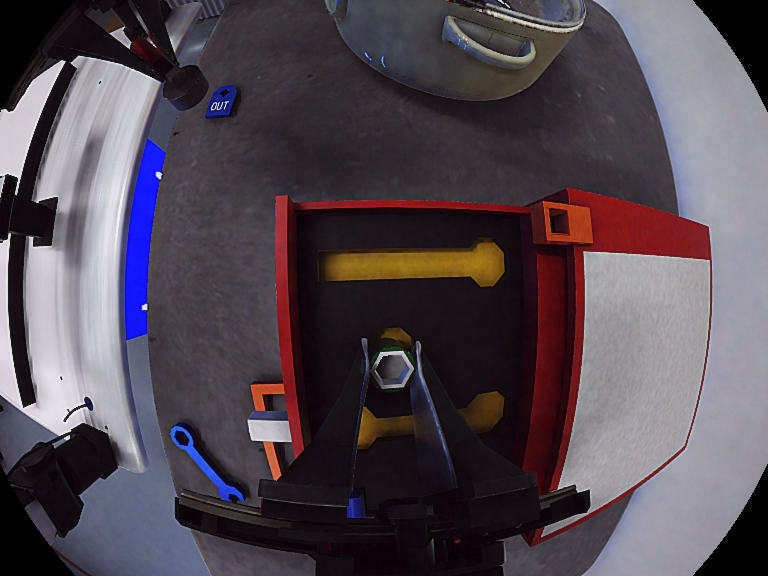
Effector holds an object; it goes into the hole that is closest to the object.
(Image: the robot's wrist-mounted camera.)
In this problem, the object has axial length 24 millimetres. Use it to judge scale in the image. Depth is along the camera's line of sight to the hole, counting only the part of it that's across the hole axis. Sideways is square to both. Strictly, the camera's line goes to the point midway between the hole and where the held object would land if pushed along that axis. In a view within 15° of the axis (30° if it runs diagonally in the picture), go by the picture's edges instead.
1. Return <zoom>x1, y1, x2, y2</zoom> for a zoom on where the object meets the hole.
<zoom>350, 300, 460, 410</zoom>
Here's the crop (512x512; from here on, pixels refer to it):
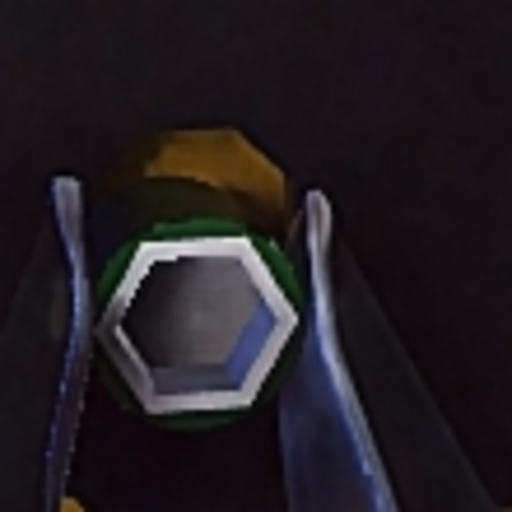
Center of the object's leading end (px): (166, 269)
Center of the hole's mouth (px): (192, 233)
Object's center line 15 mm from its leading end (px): (184, 302)
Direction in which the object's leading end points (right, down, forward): [-0.12, 0.00, 0.99]
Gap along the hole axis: 1 mm
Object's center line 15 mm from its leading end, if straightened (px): (184, 304)
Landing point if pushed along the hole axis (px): (165, 267)
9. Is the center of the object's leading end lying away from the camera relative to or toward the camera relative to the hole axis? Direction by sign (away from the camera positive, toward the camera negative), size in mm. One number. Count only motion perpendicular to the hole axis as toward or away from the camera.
2
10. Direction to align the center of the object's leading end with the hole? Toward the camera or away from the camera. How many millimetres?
2 mm toward
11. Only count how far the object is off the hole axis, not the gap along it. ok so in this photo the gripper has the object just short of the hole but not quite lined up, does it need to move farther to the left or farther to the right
farther to the right
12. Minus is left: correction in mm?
5 mm
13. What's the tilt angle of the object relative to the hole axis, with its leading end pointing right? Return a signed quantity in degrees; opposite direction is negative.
0
